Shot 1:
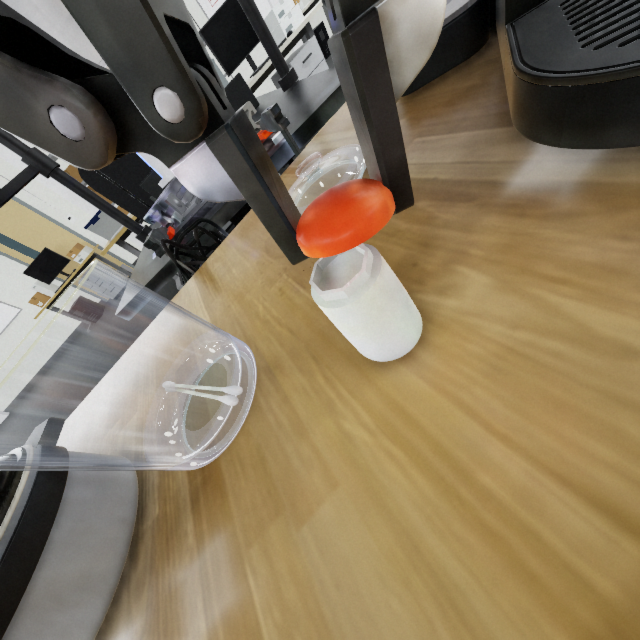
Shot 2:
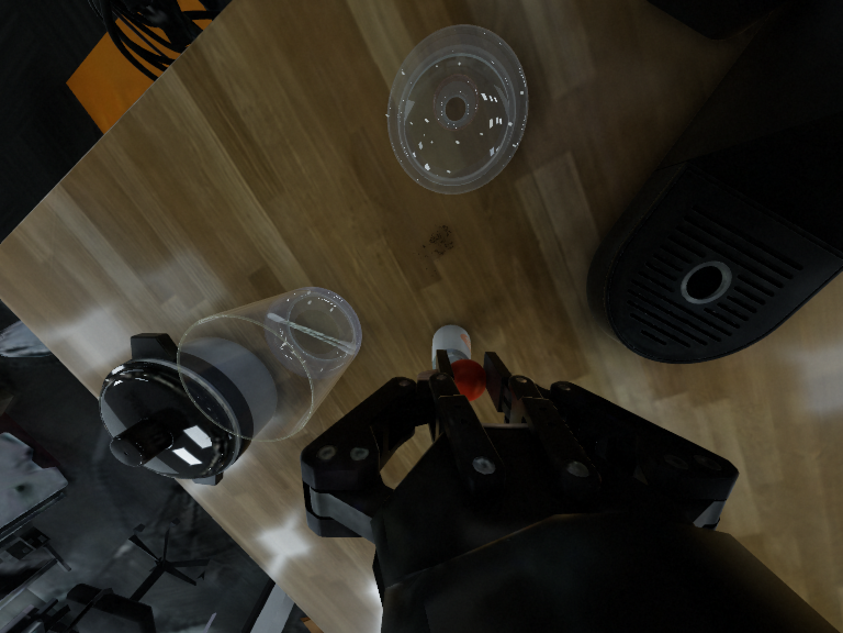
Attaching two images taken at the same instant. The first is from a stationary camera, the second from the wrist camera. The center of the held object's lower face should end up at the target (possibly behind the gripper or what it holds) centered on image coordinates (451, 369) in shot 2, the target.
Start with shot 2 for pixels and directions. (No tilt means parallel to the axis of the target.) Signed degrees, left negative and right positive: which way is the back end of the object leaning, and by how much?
+8°
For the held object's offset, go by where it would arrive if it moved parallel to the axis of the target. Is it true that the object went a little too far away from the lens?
Yes
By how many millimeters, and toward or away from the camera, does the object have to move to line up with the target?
1.4 mm toward the camera.
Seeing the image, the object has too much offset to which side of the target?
The right
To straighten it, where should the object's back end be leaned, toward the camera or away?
It should be leaned away from the camera.
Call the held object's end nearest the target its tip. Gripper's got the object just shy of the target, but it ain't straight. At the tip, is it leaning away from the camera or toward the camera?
Away
